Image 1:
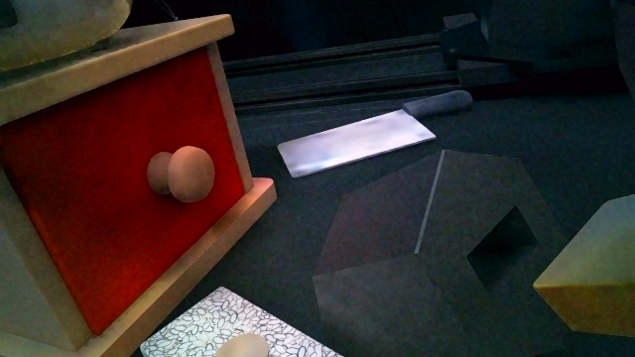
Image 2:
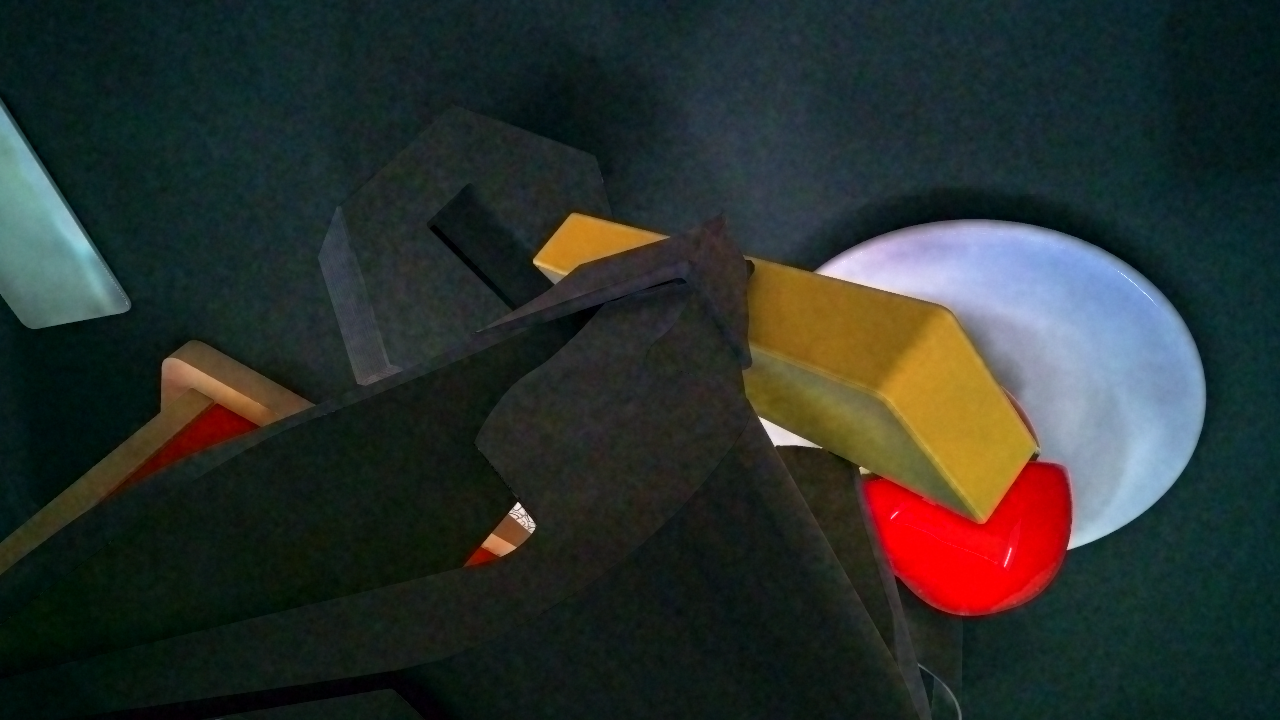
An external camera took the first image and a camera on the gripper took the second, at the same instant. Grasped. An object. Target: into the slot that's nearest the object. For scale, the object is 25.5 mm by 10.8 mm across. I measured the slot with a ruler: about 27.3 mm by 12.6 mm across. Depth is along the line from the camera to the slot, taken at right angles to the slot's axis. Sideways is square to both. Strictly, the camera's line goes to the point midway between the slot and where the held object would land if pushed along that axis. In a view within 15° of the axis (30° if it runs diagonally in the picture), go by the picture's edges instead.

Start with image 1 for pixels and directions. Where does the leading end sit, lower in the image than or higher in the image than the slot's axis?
lower
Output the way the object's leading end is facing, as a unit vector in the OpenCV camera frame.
[-0.15, 0.25, 0.96]
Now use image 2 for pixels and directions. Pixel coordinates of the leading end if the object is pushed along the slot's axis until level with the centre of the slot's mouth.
(547, 306)
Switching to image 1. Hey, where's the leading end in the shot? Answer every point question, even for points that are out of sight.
(588, 263)
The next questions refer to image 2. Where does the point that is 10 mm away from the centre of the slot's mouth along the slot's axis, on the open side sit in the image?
(513, 243)
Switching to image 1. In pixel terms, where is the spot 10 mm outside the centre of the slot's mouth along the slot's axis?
(539, 243)
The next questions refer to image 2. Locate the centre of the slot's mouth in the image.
(498, 254)
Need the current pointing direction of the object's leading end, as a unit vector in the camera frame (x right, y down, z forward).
[-0.52, -0.26, 0.81]
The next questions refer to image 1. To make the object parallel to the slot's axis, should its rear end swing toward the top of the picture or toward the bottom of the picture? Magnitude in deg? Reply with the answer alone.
0.8 deg up
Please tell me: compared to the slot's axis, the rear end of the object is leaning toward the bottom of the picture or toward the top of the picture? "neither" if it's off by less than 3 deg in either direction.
neither
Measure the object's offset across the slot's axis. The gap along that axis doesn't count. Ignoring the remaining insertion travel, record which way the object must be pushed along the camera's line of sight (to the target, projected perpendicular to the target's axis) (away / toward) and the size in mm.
Away, 12.9 mm
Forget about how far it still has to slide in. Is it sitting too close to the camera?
Yes
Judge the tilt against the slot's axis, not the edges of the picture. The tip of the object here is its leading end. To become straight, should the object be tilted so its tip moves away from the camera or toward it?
It should be tilted so its tip moves toward the camera.
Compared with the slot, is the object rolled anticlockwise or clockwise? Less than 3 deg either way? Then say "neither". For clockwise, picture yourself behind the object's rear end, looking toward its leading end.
anticlockwise
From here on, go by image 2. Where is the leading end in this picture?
(598, 283)
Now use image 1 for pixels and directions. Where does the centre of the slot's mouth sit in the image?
(504, 249)
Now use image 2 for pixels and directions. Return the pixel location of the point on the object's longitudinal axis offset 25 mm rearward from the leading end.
(679, 314)
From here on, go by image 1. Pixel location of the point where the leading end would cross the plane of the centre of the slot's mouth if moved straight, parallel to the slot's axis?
(477, 278)
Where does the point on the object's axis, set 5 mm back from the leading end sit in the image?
(608, 261)
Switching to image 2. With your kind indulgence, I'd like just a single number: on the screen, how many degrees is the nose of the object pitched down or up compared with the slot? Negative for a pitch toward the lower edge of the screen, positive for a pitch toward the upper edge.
+21.1°
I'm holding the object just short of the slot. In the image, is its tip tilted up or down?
Up
